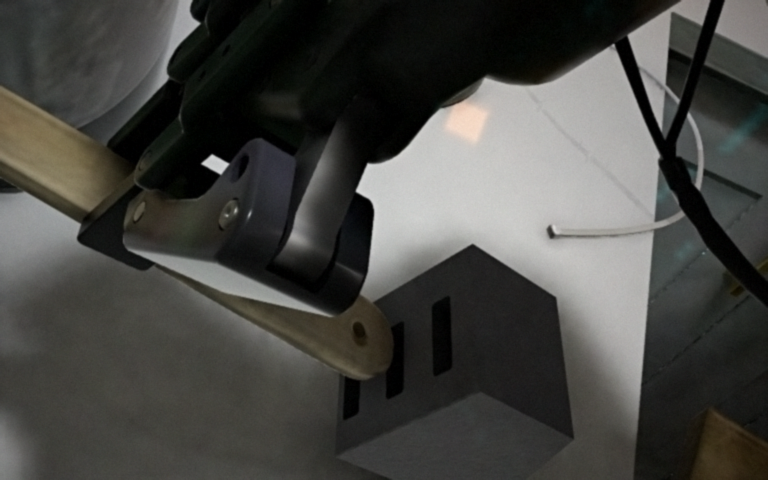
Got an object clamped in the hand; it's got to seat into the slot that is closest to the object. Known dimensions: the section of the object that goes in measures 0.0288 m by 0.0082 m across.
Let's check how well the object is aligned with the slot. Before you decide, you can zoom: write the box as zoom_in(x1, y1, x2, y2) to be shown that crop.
zoom_in(300, 270, 460, 430)
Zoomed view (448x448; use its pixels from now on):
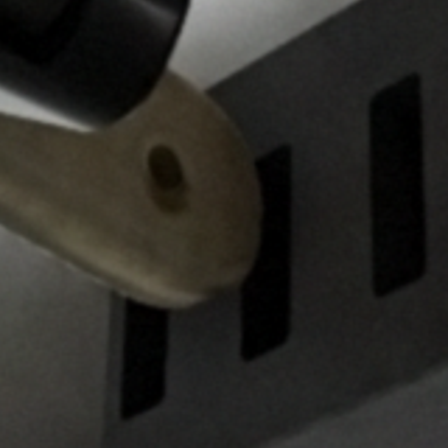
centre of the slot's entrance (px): (266, 250)
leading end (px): (242, 235)
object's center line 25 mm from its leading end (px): (103, 156)
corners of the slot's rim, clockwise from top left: (244, 166), (291, 140), (289, 341), (240, 365)
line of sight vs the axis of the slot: 54°
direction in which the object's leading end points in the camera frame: [0.68, 0.46, 0.57]
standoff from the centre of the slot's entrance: 5 mm
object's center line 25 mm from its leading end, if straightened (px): (93, 160)

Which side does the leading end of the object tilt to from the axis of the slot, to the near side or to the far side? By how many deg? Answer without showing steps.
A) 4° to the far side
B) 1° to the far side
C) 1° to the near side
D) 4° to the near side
A

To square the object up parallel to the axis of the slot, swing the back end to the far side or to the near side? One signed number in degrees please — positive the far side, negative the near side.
4

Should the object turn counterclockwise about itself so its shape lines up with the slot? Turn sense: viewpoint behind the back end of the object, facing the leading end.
yes

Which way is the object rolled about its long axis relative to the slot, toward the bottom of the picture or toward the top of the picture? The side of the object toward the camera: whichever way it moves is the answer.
down

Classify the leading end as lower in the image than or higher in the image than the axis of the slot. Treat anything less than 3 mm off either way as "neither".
neither
